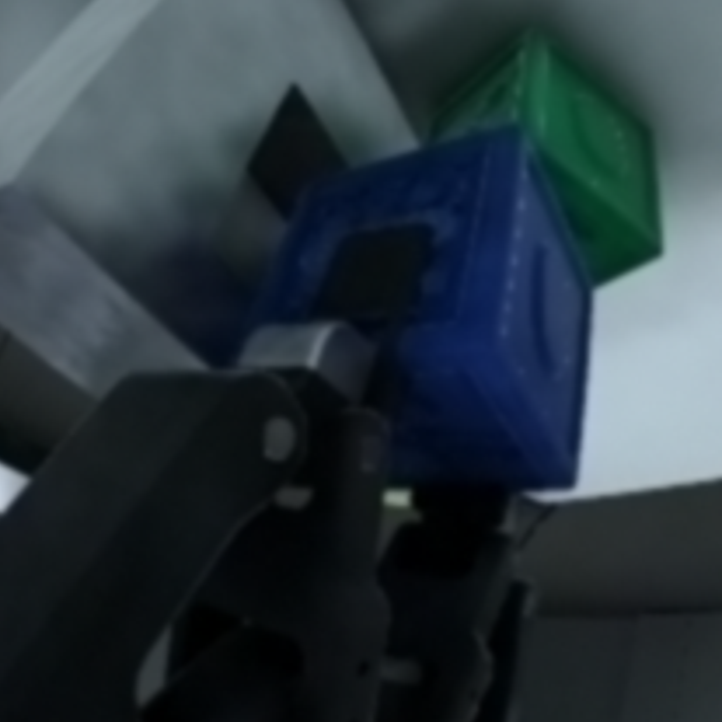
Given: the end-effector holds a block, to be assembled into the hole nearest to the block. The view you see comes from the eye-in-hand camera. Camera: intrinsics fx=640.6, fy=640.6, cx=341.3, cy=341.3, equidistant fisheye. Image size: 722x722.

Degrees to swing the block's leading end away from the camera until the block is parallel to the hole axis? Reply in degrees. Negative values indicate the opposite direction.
-4.0
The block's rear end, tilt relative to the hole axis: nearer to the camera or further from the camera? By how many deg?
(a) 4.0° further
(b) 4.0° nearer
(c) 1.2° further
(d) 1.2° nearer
b
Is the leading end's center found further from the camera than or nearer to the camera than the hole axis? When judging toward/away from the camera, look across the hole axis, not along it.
nearer
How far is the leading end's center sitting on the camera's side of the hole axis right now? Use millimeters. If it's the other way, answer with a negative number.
6.6
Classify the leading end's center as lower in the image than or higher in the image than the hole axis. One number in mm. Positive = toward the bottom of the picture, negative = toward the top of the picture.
26.7
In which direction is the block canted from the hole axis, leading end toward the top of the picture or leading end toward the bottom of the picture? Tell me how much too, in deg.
down, 3.9°
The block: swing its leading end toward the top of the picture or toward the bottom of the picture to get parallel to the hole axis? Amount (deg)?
up, 3.9°
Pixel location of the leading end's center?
(333, 340)
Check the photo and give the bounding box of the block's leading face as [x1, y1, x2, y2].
[219, 181, 410, 491]
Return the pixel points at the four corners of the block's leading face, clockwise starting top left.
(302, 181), (410, 315), (363, 491), (219, 379)
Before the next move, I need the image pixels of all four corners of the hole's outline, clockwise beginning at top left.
(293, 78), (384, 225), (334, 384), (207, 241)
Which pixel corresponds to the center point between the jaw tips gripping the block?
(450, 302)
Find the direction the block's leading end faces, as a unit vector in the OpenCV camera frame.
[-0.81, 0.09, 0.58]
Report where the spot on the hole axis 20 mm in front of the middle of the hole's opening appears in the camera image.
(386, 220)
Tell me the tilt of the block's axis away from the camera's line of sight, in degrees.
53.7°
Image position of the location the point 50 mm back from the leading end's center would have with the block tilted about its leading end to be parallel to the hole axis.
(547, 333)
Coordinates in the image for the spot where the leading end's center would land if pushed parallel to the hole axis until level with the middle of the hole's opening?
(309, 341)
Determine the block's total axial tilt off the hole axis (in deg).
5.6°
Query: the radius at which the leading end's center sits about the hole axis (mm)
27.5 mm
